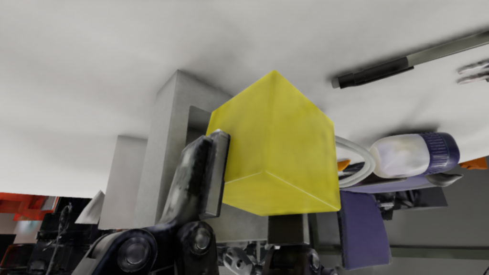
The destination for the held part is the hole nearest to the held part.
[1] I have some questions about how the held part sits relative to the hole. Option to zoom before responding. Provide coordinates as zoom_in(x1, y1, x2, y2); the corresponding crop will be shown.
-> zoom_in(150, 45, 380, 275)
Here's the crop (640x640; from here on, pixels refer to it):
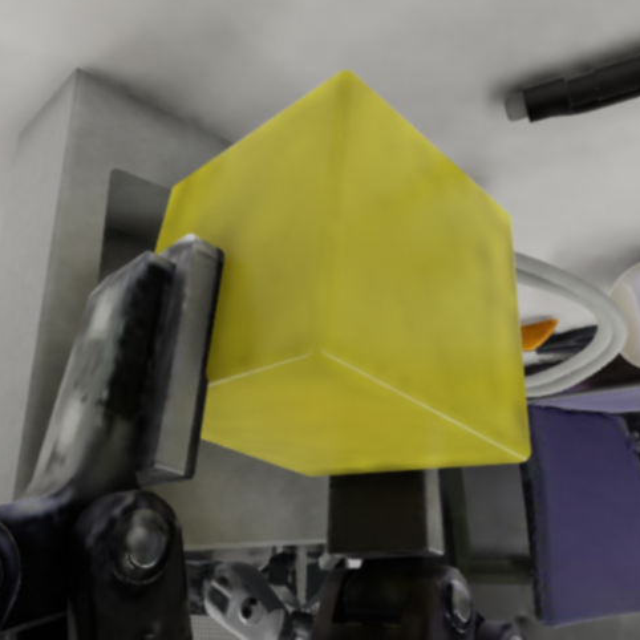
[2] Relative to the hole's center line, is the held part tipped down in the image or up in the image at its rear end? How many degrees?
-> 0°
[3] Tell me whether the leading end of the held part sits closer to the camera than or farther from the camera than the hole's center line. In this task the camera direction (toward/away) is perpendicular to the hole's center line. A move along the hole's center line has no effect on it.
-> closer
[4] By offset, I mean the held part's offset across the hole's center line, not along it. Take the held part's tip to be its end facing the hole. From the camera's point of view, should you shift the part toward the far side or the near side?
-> The far side
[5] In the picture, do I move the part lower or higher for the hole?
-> Move it higher in the picture.
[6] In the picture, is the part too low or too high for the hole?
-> It's too low in the picture.
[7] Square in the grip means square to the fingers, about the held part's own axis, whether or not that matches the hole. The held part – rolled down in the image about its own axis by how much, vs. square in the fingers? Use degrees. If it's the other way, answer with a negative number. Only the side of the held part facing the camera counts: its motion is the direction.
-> -1
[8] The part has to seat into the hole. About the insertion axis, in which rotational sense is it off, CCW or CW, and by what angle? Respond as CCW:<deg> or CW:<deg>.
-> CW:12
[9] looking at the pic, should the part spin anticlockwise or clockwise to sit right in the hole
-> anticlockwise
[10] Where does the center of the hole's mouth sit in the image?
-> (195, 290)
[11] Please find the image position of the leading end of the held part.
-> (240, 332)
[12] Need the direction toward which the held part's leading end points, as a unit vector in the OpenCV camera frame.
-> [-0.66, 0.30, 0.69]
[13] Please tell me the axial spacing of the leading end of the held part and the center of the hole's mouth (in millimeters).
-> 18.7 mm
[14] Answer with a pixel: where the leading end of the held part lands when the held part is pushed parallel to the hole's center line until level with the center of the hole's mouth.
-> (189, 348)
